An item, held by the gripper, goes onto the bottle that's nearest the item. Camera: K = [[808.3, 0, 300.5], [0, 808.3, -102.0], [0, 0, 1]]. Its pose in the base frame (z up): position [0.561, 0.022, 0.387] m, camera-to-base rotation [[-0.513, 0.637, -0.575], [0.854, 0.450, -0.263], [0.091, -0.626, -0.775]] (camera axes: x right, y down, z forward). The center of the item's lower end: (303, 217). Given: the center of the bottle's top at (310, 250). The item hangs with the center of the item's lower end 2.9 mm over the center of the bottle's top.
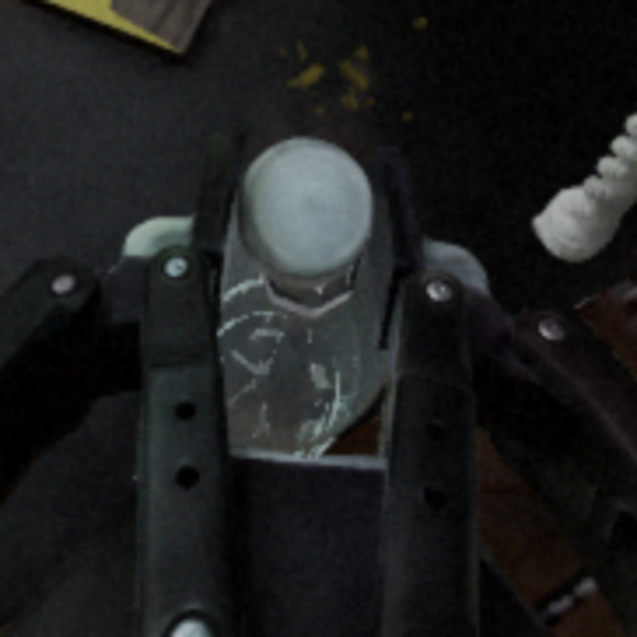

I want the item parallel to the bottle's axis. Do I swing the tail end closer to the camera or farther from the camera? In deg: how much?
Farther, 4°
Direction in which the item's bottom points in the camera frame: [-0.06, 0.58, 0.81]
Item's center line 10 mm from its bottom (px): (305, 205)

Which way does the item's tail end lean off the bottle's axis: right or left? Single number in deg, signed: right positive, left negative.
-1

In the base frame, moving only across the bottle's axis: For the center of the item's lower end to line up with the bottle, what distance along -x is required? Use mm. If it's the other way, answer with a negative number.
-4.3
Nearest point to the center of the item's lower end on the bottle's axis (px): (311, 246)
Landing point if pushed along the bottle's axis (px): (301, 221)

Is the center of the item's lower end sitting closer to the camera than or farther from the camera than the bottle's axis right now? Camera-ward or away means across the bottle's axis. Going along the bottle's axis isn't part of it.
Farther

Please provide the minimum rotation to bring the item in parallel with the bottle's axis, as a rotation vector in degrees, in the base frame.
[0, -4, 0]

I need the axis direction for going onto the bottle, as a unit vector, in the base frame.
[0.00, 0.00, -1.00]
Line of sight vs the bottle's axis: 16°

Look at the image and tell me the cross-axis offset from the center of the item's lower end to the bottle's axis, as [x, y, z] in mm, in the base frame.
[4.3, 4.8, 0.0]
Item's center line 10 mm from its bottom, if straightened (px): (307, 203)
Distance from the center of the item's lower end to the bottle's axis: 6.4 mm
